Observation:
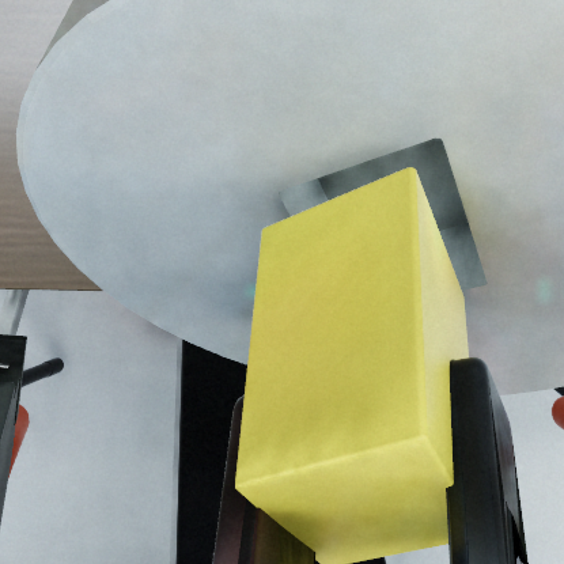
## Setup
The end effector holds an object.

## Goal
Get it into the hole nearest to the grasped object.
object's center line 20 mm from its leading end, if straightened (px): (354, 381)
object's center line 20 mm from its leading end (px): (368, 383)
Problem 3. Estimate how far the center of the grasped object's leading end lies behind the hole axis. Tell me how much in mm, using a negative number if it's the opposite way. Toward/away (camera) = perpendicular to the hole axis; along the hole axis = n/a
0.4
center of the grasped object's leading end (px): (367, 263)
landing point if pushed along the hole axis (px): (370, 239)
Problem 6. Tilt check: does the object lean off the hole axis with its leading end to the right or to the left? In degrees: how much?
6° left
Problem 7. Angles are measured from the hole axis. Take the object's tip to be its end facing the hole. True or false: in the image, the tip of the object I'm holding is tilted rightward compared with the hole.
False
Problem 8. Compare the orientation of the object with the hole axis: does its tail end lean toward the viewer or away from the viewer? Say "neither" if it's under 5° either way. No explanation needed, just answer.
neither
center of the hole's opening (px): (386, 240)
